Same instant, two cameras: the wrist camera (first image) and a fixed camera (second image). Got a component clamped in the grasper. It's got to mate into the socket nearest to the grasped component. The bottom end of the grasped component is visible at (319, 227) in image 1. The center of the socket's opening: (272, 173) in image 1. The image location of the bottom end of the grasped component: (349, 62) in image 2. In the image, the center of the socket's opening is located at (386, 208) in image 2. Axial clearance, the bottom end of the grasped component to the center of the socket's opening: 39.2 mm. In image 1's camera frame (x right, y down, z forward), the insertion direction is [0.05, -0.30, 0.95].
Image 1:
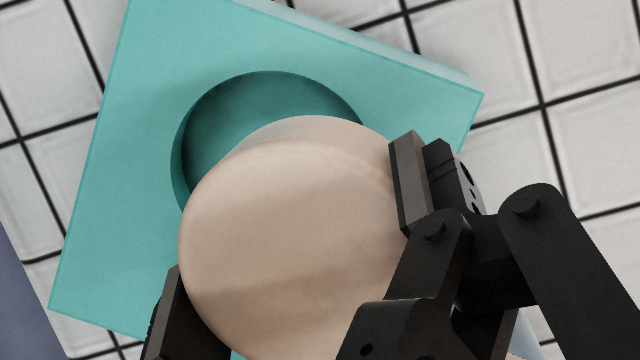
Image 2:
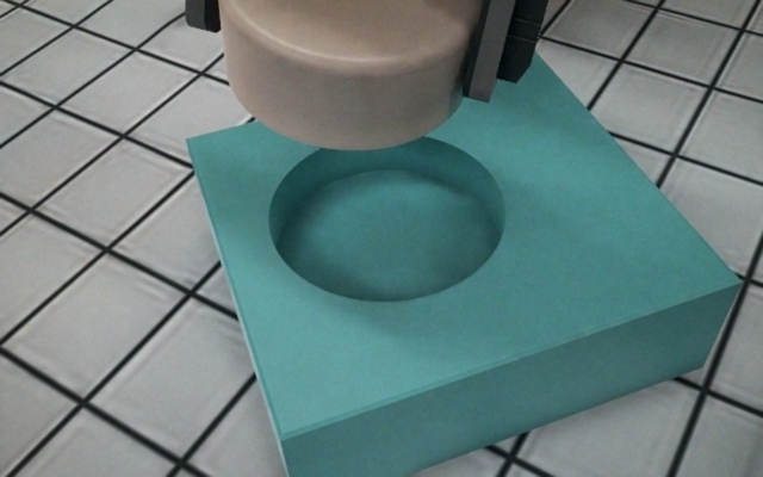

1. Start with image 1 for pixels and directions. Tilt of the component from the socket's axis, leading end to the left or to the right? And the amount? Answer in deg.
8° right

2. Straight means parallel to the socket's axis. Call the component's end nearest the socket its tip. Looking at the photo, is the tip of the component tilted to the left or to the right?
To the right.

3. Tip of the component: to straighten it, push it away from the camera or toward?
Away

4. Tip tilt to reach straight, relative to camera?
3° away from the camera.

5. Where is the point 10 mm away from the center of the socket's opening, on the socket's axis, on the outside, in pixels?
(269, 183)

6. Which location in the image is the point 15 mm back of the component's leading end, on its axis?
(308, 249)

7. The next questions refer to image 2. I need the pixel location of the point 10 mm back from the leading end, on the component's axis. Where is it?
(350, 31)

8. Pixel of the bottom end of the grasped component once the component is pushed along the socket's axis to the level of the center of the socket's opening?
(357, 173)

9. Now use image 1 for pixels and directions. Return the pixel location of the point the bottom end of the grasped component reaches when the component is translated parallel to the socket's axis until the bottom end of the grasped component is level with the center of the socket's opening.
(325, 183)

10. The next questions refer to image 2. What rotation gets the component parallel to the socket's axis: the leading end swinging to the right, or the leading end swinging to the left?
Right

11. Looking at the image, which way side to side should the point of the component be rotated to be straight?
Right
